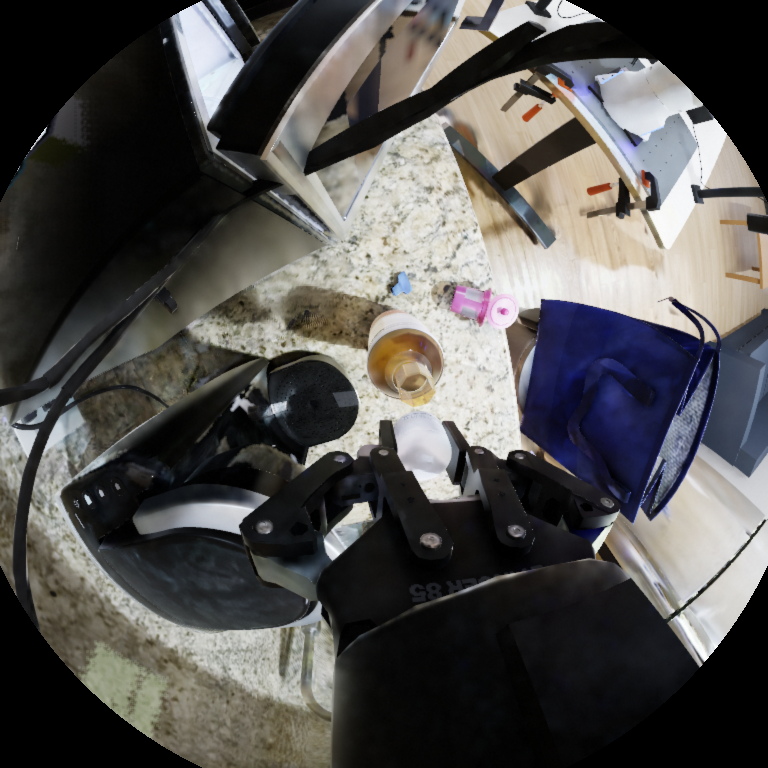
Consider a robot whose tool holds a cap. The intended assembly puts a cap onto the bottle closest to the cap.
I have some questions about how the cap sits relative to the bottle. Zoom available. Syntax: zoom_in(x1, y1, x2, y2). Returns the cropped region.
zoom_in(330, 320, 500, 490)
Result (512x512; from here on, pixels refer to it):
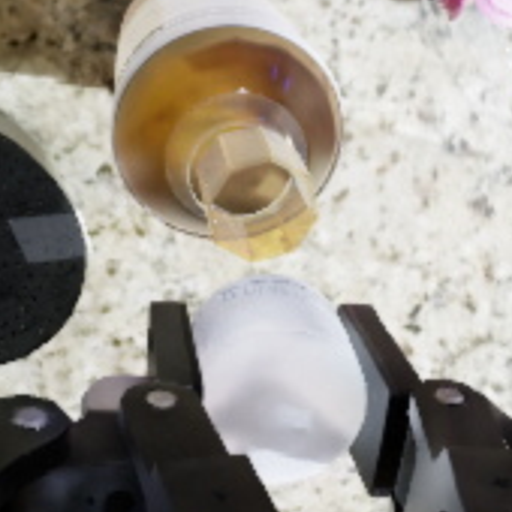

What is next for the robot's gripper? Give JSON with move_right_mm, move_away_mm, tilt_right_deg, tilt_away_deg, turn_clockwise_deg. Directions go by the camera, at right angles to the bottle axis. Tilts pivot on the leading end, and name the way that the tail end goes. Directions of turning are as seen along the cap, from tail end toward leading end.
{"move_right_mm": 7.7, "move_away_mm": -12.5, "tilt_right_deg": 1, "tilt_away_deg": 6, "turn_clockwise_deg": 0}

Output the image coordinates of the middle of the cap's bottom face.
(264, 349)

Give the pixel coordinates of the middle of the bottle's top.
(262, 210)

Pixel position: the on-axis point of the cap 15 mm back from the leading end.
(272, 386)

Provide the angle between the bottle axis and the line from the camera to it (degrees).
23

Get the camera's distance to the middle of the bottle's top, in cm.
19.3 cm

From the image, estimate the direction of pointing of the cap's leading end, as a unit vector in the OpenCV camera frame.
[0.02, -0.26, 0.96]

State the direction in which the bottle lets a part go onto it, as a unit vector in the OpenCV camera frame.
[-0.03, -0.35, 0.94]

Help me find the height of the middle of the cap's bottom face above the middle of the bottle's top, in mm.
34.9

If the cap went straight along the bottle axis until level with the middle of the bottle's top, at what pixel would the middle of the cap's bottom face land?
(244, 269)
